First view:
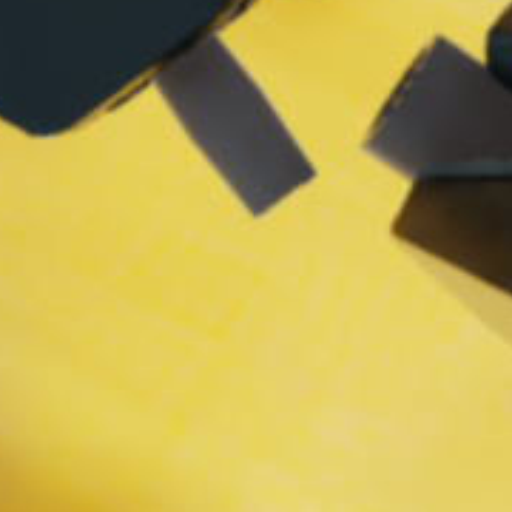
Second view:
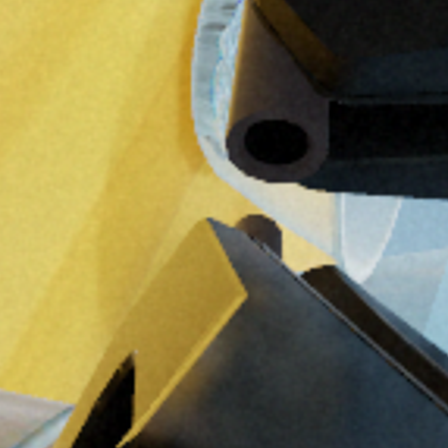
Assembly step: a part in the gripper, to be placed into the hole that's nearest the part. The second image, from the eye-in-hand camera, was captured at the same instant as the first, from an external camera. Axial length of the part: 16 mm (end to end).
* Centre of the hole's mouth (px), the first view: x=398, y=90
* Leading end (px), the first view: x=287, y=196
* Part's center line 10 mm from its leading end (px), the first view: x=186, y=60
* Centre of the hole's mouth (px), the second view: x=275, y=147
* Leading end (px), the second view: x=256, y=237
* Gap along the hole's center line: 2 mm
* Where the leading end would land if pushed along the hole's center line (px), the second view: x=258, y=219
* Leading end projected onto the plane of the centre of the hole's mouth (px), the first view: x=316, y=216
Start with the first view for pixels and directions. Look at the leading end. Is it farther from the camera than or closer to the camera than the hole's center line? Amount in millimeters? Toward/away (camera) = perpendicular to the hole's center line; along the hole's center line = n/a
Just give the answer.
Closer, 2 mm
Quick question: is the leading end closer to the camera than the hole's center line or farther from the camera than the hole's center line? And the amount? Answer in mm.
Closer, 2 mm
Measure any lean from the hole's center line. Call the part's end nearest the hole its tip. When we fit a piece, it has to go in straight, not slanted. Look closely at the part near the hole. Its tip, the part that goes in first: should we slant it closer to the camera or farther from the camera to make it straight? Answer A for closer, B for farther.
B
